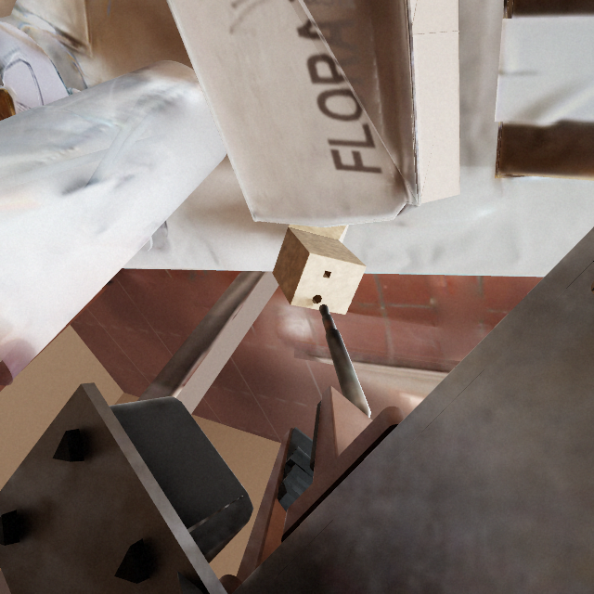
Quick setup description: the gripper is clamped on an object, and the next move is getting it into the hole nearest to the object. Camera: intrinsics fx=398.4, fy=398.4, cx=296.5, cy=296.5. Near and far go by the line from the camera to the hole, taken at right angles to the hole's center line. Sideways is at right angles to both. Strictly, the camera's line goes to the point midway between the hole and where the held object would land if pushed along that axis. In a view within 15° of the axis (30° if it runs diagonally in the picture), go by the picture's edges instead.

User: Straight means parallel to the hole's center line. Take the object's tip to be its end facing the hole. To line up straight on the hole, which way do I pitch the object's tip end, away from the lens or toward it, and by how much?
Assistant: Toward the lens, 16.8°
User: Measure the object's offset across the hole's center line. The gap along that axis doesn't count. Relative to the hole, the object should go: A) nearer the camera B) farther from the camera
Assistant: A
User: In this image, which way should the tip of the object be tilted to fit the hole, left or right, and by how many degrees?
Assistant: Left, 5.5 degrees
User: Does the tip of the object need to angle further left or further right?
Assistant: Further left
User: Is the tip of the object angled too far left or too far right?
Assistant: Too far right
